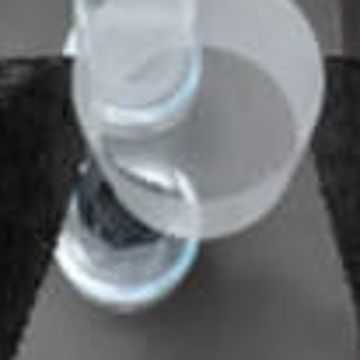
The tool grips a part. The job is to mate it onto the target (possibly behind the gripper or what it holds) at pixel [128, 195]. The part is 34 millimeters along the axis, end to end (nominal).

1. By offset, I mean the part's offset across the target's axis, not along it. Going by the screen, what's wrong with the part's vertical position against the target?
It's low
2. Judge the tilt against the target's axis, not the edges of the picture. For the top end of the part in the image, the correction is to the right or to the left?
right
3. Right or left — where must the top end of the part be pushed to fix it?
It must be pushed to the right.
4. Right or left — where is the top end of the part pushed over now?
It is pushed over to the left.
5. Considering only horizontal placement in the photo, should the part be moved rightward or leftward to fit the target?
It should be moved leftward.
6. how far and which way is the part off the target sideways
11.1 mm right
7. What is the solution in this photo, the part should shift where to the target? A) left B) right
A
